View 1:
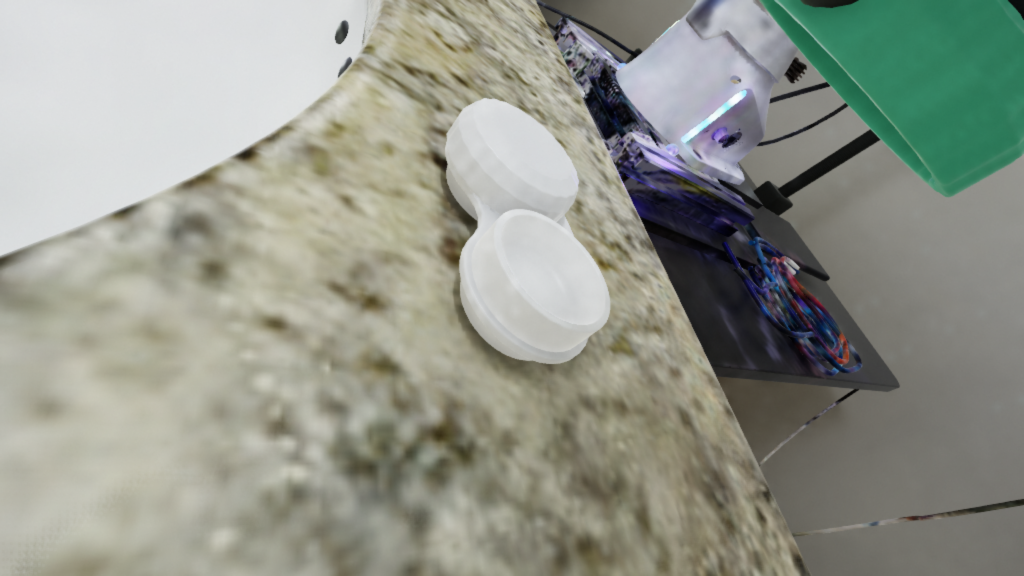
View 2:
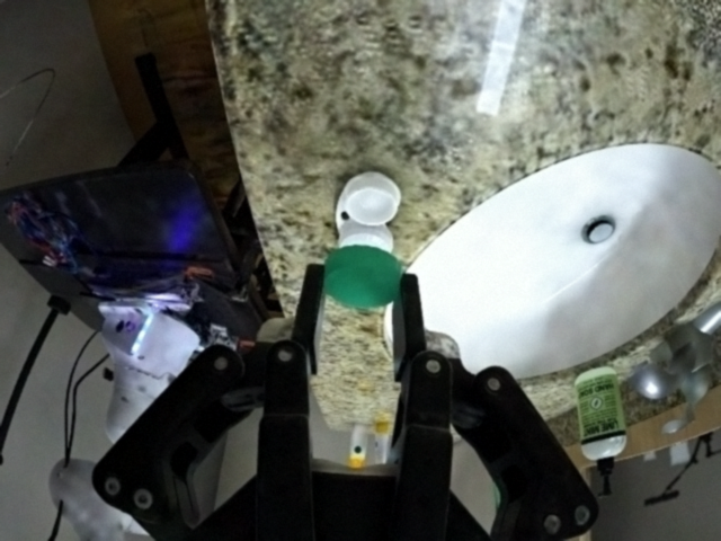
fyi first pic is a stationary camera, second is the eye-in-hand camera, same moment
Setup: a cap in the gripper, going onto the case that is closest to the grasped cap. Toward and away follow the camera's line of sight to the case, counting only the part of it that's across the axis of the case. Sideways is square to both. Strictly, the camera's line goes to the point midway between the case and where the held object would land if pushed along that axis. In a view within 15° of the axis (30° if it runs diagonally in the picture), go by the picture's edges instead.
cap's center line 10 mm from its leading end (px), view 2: (360, 291)
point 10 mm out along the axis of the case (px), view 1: (594, 232)
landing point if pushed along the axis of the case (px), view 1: (567, 304)

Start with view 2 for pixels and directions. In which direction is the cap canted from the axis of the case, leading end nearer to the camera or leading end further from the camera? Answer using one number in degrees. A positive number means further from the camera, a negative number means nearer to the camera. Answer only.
0

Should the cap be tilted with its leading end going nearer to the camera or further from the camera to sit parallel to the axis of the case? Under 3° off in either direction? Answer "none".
none
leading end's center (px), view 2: (363, 270)
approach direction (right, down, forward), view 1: [-0.58, 0.55, 0.60]
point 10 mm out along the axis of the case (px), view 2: (369, 221)
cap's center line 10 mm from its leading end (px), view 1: (947, 3)

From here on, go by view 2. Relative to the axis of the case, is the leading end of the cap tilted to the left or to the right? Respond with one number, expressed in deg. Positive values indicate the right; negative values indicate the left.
1
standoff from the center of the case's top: 45.8 mm
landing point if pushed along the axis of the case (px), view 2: (372, 194)
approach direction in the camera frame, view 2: [0.10, -0.80, 0.59]
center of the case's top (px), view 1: (556, 266)

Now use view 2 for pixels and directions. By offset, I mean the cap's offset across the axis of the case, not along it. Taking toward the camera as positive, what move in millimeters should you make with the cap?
-8.3 mm

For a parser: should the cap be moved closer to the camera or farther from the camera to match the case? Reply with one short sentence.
It should be moved farther from the camera.
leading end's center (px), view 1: (841, 85)
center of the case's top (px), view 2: (370, 207)

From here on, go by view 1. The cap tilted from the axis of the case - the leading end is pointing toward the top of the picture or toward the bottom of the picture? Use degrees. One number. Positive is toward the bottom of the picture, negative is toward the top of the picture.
-1

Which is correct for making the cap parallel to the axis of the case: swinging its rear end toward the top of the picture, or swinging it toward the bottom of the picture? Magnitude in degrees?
1° up
